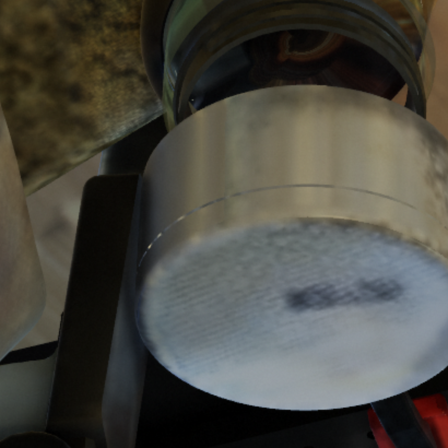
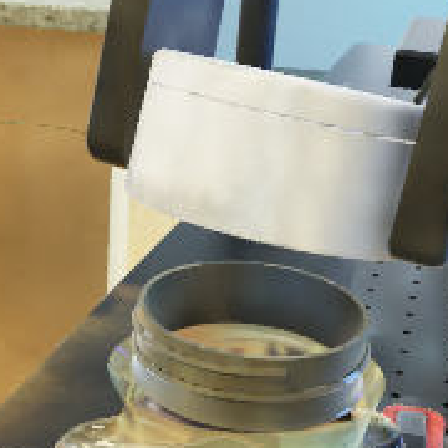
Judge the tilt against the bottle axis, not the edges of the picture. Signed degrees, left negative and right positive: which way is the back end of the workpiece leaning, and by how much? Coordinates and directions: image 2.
+7°
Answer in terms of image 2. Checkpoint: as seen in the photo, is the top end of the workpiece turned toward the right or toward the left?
right
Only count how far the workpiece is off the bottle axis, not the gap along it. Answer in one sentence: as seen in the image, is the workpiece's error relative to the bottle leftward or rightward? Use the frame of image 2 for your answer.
Its error is rightward.
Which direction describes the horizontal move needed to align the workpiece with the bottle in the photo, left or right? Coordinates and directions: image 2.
Left
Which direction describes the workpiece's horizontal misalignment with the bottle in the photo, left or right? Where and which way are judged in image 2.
Right
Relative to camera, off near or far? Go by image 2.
Far
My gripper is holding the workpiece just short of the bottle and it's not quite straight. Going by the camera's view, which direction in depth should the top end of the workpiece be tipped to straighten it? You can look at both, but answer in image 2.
Toward the camera
